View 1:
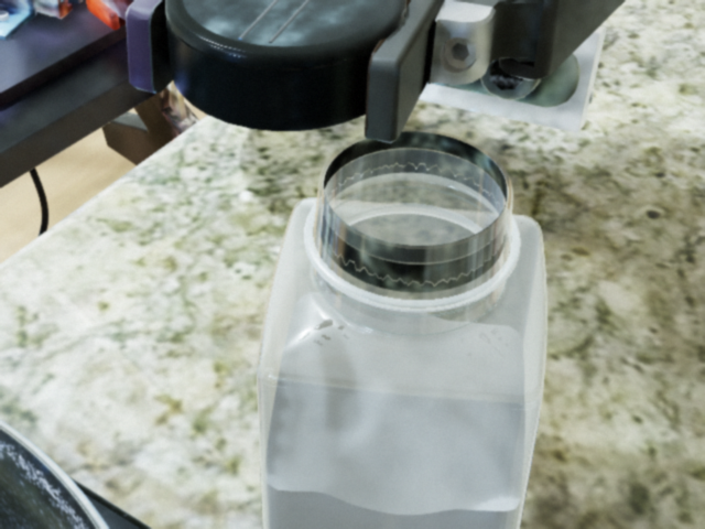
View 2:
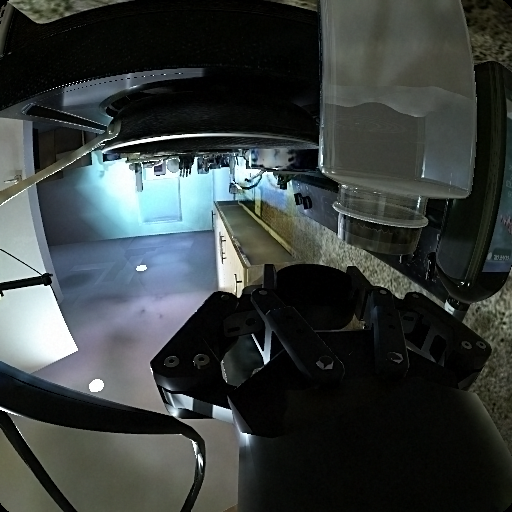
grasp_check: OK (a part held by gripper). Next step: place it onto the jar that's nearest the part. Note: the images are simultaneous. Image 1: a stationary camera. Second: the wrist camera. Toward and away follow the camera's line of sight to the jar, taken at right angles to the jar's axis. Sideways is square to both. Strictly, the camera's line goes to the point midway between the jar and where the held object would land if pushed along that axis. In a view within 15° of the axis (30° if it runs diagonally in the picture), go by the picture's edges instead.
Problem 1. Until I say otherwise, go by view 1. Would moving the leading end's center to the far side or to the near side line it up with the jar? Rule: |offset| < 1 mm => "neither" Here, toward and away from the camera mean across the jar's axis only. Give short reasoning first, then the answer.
View 1: leading end at (287, 66), jar at (415, 185)
View 2: leading end at (316, 281), jar at (376, 238)
Let g be the gap along the axis, d the offset away from view 1's camera, and s the offset to the right in view 1
s ≈ -31.8 mm
In view 1 it looks 26.1 mm out along the axis: 0.79 g + 0.62 d + 0.04 s = 26.1
In view 2 it looks 32.4 mm out along the axis: 0.96 g + 0.27 d - 0.05 s = 32.4
Solving: g = 30.7 mm, d = 5.1 mm
Answer: Near side
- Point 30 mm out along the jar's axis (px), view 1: (422, 84)
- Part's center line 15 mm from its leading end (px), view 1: (286, 9)
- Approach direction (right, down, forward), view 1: [-0.02, 0.75, 0.67]
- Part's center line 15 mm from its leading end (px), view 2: (313, 302)
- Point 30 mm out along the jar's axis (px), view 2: (366, 284)
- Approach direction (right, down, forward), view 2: [0.01, -0.92, -0.39]
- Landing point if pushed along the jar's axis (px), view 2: (322, 233)
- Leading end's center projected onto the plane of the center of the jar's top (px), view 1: (289, 169)
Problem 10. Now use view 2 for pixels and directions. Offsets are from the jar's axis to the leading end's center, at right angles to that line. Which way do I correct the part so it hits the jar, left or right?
right
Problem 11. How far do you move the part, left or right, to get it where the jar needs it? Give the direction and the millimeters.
31.5 mm right
